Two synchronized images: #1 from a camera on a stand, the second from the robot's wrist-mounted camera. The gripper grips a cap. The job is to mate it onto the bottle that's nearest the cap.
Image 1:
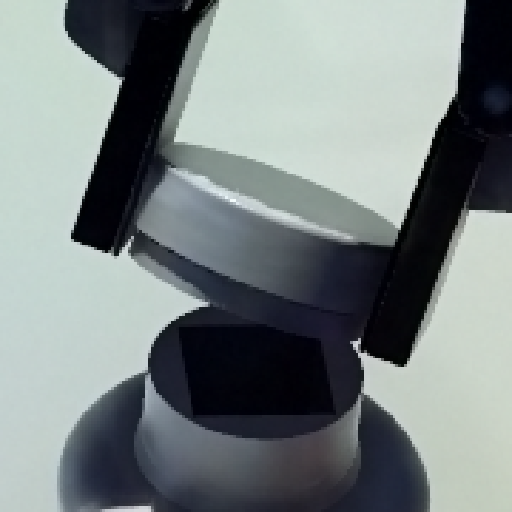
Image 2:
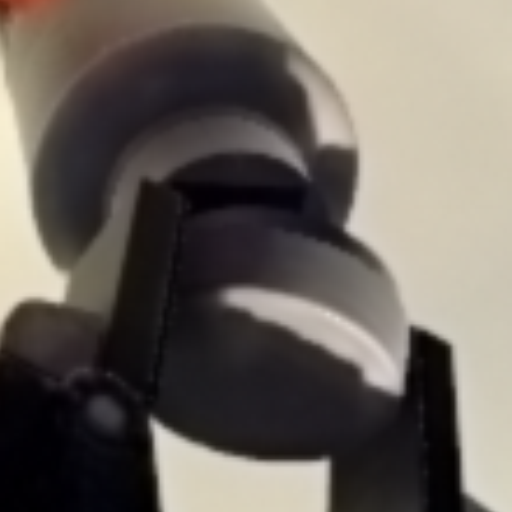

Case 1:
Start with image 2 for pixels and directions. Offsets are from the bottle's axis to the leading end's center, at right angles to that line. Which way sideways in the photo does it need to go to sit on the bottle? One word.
left
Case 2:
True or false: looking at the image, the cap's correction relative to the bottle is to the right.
False
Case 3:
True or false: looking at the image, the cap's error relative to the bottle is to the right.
True
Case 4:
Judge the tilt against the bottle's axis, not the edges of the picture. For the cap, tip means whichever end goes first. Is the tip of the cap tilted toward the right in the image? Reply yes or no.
yes
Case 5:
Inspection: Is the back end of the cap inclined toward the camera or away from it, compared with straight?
The back end is inclined 10.4° away from the camera.
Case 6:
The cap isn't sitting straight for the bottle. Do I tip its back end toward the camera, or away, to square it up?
Toward
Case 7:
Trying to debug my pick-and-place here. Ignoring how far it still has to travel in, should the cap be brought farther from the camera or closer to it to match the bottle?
Closer
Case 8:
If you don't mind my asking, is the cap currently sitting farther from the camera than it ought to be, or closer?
farther
